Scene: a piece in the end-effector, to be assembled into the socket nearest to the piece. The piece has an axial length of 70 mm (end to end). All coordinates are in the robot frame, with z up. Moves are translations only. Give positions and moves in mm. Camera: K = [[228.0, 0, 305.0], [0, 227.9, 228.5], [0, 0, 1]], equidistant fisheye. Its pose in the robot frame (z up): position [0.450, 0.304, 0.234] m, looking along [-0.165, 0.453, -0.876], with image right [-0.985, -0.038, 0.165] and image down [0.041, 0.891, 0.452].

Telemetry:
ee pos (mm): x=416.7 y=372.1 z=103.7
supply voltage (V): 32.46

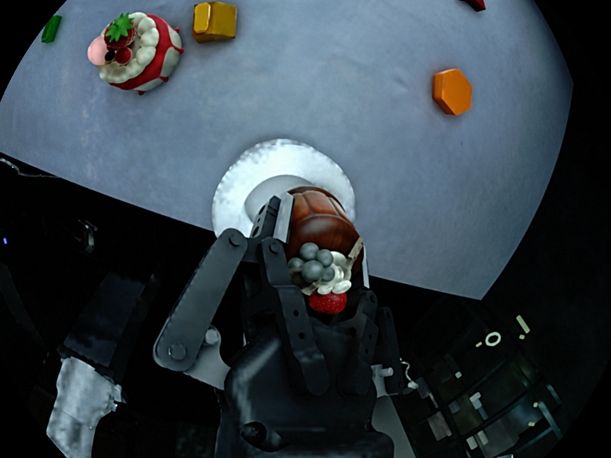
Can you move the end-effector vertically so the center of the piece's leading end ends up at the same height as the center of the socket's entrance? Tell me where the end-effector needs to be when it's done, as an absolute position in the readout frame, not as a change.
x=416.7 y=372.1 z=100.8
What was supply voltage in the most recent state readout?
32.46 V
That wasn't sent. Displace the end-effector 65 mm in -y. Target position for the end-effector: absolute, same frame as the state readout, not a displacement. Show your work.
Now at x=416.7 y=372.1 z=103.7
Move by x=0.0 y=-65.0 z=0.0
x: 416.7 + 0.0 = 416.7
y: 372.1 - 65.0 = 307.1
z: 103.7 + 0.0 = 103.7
Answer: x=416.7 y=307.1 z=103.7
